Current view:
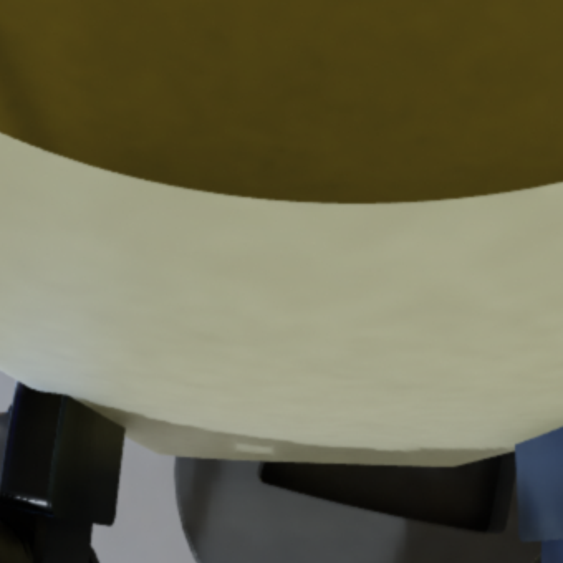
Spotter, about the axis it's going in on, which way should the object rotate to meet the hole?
Clockwise
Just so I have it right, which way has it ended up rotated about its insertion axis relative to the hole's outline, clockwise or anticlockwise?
Anticlockwise
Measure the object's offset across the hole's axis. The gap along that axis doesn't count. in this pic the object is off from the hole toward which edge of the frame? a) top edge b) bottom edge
a
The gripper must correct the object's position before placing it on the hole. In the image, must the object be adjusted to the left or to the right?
To the right
